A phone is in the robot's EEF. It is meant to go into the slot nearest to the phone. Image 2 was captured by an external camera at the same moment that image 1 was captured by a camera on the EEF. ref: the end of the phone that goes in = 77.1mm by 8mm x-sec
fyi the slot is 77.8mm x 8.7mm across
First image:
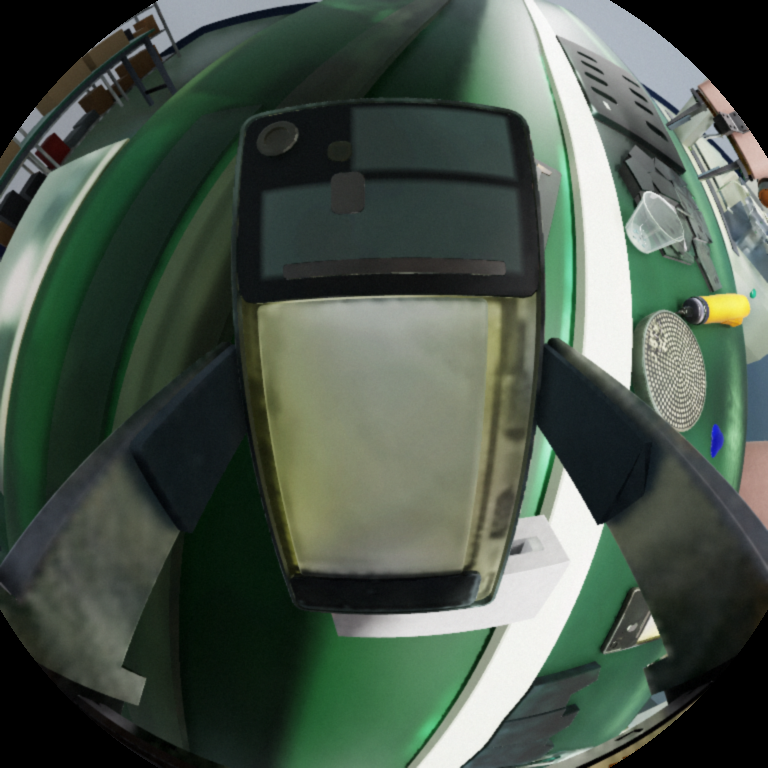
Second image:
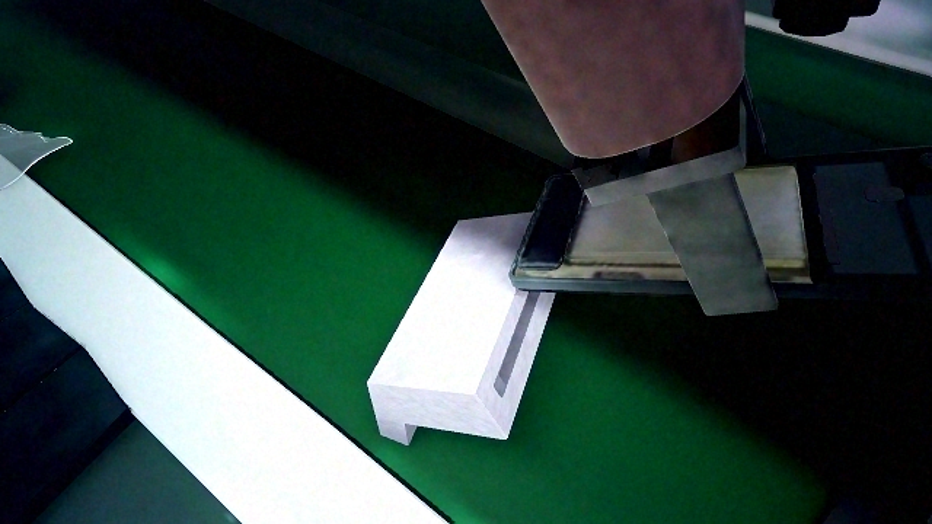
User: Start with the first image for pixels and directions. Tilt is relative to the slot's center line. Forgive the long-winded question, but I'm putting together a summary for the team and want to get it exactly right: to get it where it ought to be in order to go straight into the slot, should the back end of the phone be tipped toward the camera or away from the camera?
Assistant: Toward

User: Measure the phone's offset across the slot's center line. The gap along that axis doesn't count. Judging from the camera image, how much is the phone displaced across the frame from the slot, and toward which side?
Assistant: 21.4 mm toward the left

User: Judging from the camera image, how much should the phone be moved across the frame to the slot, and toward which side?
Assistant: 21.4 mm toward the right

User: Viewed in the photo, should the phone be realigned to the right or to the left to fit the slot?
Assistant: Right

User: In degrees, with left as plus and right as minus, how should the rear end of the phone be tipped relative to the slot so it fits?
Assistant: -3°

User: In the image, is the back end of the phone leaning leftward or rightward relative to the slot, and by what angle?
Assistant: Leftward, 3°

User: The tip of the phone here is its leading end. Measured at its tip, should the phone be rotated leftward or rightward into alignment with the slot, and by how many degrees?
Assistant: Leftward, 3°

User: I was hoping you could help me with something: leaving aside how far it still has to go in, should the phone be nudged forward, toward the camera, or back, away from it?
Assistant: back

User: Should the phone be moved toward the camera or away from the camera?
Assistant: away from the camera
